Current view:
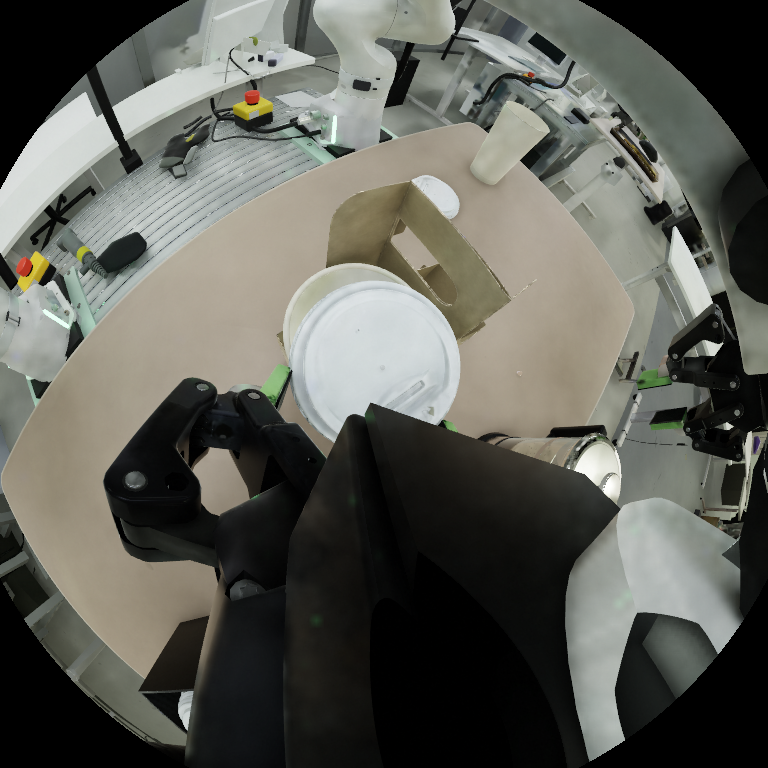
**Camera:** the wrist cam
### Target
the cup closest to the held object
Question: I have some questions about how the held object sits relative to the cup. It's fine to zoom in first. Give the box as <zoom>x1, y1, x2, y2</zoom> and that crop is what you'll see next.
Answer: <zoom>220, 190, 620, 590</zoom>
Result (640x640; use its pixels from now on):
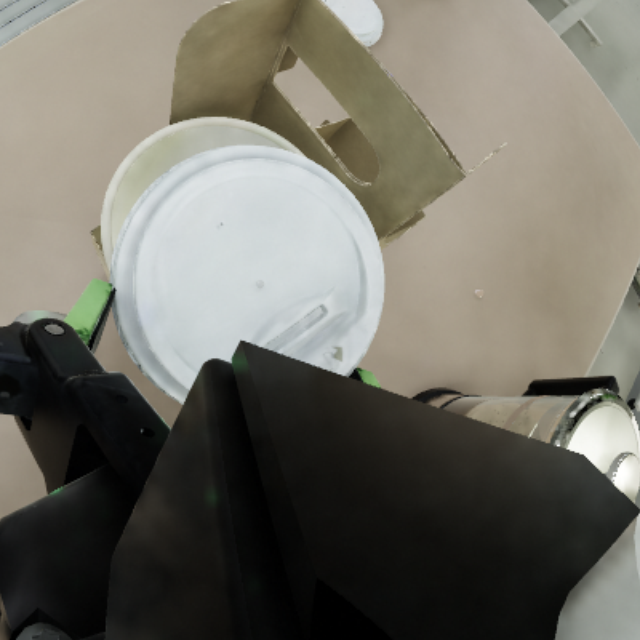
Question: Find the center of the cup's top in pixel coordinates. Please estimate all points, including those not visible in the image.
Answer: [226, 222]
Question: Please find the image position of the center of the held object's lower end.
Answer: [252, 283]
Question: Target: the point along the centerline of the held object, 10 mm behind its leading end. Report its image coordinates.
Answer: [259, 283]
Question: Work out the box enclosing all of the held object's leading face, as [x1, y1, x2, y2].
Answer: [110, 145, 379, 419]
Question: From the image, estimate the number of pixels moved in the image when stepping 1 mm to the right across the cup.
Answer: 2.8
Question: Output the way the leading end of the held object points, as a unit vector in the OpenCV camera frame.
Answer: [-0.23, -0.06, 0.97]
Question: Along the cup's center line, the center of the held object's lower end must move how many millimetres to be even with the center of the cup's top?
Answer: 10 mm
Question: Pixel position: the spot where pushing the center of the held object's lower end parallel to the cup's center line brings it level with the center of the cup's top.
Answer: [246, 289]
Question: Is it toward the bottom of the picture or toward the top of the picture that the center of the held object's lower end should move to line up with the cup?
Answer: Up
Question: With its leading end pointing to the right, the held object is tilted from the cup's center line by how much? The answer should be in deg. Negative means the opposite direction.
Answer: +0.3
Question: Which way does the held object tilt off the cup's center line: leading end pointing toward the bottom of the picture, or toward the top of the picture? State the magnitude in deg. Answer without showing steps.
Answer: 12.1° up
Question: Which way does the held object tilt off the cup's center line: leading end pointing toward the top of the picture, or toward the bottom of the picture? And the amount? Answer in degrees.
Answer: 12.1° up
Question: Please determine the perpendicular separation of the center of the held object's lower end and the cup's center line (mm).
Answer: 25
